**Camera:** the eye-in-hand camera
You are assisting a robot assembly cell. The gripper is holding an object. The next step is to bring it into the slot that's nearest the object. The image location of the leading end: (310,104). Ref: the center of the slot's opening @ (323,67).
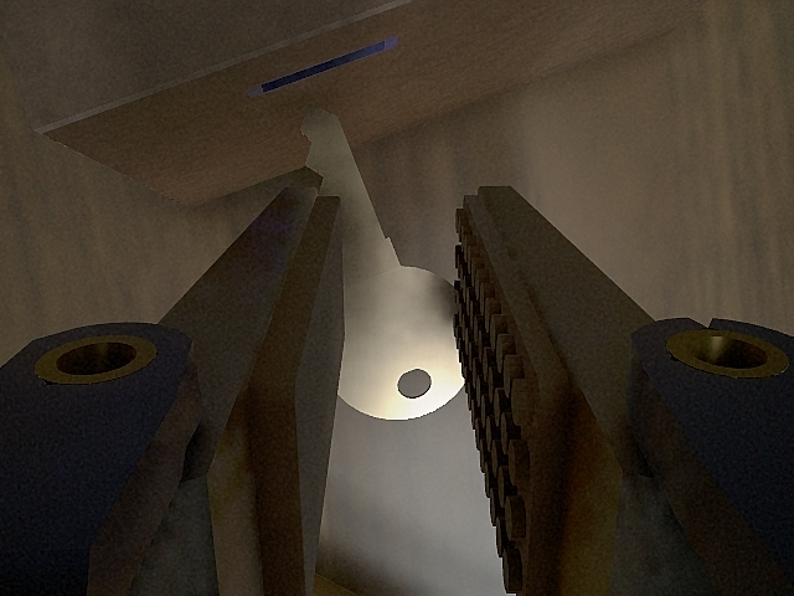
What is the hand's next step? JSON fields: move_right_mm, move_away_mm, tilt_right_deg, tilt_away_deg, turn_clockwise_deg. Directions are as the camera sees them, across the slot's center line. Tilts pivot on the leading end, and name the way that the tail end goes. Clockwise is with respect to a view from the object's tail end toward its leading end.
{"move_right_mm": 3.2, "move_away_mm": -9.6, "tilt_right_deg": 0, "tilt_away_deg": 0, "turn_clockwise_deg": 1}
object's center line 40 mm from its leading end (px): (410,376)
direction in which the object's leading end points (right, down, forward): [-0.34, -0.94, -0.02]
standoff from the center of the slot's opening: 1.3 mm
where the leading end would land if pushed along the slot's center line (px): (307,95)
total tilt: 0 degrees
